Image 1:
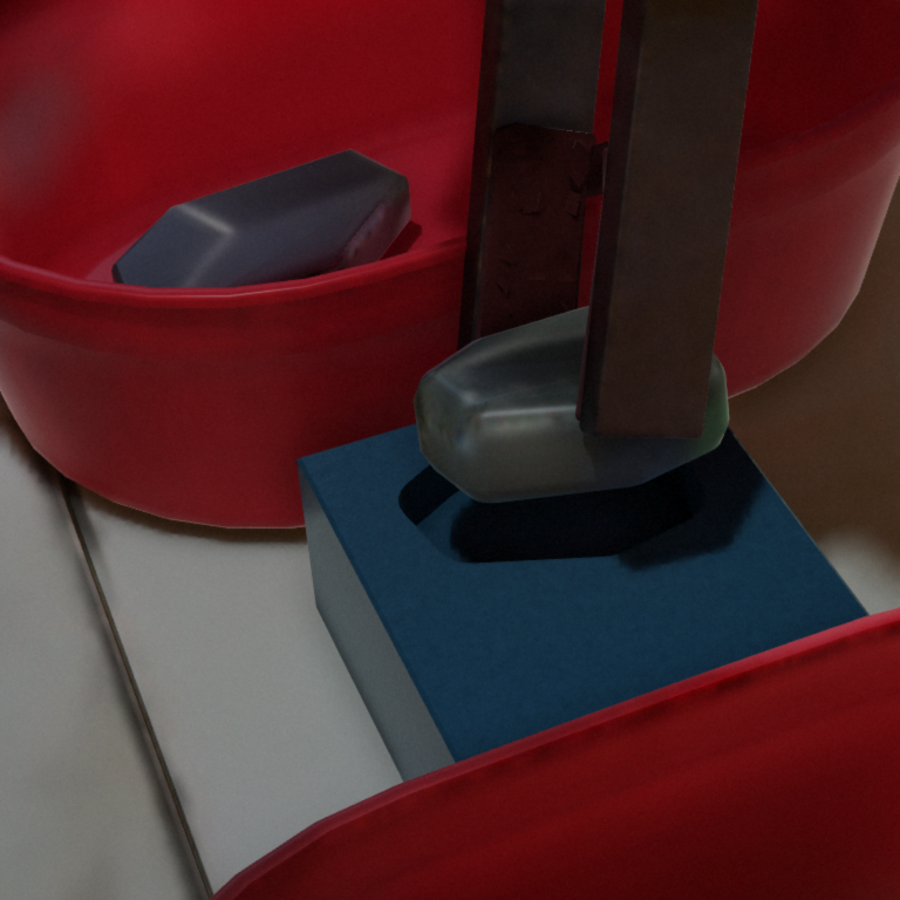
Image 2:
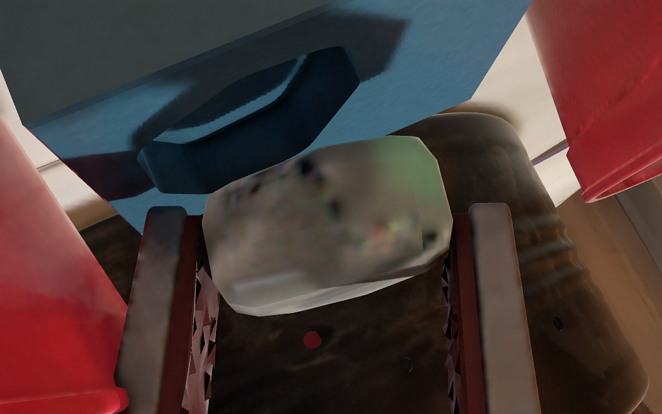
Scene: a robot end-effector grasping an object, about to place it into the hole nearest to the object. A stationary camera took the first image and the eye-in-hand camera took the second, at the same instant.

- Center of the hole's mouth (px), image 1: [551, 492]
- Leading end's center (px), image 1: [576, 453]
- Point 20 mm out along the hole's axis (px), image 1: [547, 395]
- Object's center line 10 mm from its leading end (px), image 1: [569, 397]
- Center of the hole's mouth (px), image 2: [255, 134]
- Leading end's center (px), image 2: [315, 181]
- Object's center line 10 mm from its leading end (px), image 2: [330, 246]
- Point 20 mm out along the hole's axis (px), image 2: [309, 251]
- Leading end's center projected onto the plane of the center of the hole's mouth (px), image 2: [285, 116]
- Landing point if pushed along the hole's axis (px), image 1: [578, 506]
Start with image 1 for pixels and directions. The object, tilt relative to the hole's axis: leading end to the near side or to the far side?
Near side
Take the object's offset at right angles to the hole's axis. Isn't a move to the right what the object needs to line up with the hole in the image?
No
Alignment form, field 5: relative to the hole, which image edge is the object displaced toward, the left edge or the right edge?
Right edge
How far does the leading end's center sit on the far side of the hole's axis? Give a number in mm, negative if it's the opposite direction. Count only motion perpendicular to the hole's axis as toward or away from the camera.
-3.6
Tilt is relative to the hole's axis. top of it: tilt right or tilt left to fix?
right
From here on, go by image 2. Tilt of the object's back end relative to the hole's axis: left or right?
Left
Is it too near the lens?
Yes
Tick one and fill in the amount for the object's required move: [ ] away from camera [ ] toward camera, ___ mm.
Away from camera, 2.0 mm
